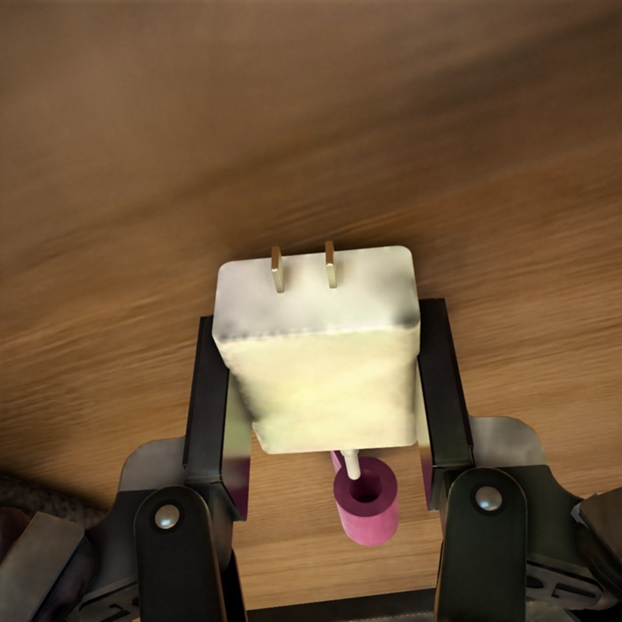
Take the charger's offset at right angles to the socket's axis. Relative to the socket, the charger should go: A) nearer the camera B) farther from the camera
A

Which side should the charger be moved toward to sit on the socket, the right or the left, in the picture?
right

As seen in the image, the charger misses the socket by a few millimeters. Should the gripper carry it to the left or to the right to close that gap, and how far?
To the right, 3 mm
